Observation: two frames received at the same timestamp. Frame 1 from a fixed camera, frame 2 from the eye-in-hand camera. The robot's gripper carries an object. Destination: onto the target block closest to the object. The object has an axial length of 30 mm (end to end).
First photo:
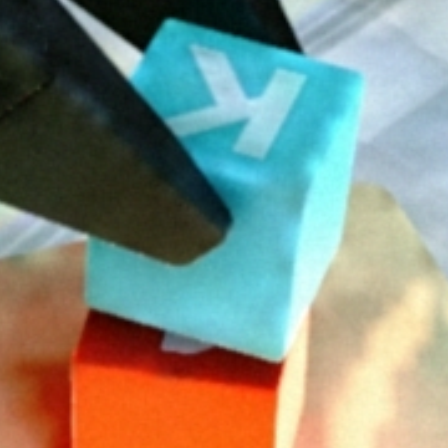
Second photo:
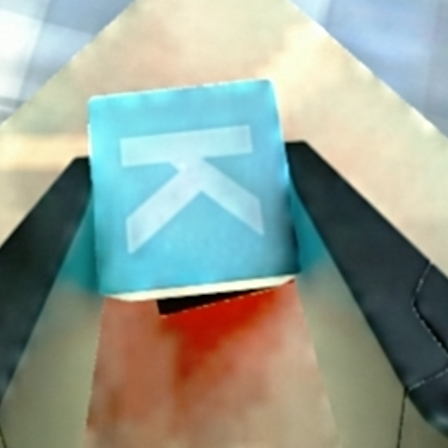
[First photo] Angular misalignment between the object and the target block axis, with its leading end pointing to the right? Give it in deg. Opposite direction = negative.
-3

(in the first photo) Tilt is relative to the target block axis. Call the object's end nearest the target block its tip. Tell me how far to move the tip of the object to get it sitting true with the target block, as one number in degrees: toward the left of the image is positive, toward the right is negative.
-3°

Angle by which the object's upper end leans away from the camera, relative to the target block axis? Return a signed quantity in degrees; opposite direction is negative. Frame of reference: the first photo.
-1

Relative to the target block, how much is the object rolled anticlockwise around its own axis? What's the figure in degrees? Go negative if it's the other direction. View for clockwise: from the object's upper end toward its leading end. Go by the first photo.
-8

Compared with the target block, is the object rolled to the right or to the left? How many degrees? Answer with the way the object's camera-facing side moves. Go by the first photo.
8 degrees left

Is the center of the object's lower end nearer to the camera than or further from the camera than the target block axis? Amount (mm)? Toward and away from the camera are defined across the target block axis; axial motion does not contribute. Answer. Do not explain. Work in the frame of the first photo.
3.0 mm further

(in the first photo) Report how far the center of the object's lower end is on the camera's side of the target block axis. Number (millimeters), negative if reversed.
-3.0

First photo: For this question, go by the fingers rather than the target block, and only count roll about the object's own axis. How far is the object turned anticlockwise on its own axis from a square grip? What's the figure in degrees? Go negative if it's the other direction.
+2

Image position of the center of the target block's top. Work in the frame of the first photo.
(194, 306)

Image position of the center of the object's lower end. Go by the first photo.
(215, 272)

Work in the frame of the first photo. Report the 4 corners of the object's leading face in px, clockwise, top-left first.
(152, 184), (341, 239), (281, 365), (81, 307)

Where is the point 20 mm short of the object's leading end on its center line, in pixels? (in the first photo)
(226, 162)

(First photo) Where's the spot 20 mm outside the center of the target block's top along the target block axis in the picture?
(196, 197)

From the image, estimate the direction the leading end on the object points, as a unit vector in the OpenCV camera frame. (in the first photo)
[-0.13, 0.70, 0.70]

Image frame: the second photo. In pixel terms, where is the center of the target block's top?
(216, 219)

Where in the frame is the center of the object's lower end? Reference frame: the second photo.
(196, 210)

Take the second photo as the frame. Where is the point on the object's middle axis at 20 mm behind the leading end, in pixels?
(192, 192)

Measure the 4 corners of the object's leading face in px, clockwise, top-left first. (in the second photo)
(113, 142), (262, 125), (285, 284), (124, 301)

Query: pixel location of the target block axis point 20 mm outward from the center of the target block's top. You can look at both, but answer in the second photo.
(217, 210)

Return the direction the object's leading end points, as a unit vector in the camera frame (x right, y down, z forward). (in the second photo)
[0.05, 0.35, 0.93]

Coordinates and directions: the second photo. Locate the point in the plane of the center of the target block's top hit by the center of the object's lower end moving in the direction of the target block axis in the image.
(196, 212)

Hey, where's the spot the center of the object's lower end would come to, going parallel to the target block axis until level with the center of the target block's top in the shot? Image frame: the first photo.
(214, 293)

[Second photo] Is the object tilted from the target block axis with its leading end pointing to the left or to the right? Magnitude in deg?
1 degree right

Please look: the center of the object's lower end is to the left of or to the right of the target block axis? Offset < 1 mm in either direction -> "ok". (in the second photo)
left
